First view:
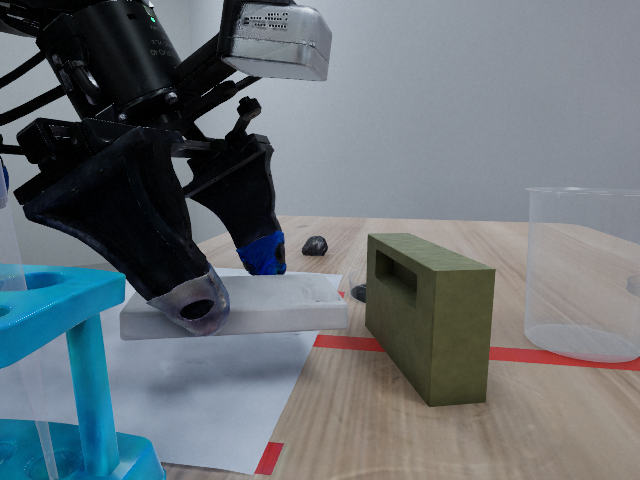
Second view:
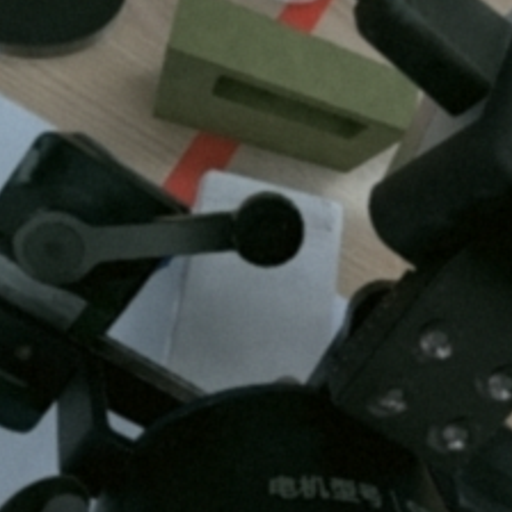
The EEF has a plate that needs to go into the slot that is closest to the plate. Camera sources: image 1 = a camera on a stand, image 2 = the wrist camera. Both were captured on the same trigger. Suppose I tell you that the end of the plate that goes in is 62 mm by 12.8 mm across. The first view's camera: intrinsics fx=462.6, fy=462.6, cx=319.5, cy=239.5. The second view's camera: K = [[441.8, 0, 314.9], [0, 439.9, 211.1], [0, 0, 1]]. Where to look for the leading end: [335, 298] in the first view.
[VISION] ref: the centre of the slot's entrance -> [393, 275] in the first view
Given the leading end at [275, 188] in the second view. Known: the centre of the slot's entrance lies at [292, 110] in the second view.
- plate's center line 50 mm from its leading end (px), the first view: [240, 301]
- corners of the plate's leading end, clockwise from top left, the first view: [325, 273], [349, 304], [349, 329], [324, 293]
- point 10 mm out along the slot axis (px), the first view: [375, 276]
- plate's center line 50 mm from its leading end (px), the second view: [258, 306]
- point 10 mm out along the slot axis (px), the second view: [289, 131]
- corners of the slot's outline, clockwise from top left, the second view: [219, 73], [370, 125], [350, 140], [210, 94]
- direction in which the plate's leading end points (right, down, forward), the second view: [0.11, -0.95, 0.29]
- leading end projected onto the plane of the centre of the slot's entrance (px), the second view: [286, 121]
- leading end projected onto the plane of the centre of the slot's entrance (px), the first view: [393, 295]
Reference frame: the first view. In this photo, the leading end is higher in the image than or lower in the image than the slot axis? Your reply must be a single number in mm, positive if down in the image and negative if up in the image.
10.9
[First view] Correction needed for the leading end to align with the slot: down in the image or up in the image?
up
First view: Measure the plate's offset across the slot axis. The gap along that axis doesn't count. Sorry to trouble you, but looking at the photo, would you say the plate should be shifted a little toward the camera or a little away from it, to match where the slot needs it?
toward
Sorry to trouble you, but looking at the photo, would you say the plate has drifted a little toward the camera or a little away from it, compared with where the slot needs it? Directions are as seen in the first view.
away
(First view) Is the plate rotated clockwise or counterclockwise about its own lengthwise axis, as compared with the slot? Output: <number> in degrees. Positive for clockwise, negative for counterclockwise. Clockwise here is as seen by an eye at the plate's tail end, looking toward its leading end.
0
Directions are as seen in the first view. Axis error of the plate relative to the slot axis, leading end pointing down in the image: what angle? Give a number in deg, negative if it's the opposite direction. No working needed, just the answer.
0
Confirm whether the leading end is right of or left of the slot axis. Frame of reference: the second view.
left
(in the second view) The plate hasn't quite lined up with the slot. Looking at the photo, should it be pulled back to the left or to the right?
It should be pulled back to the right.
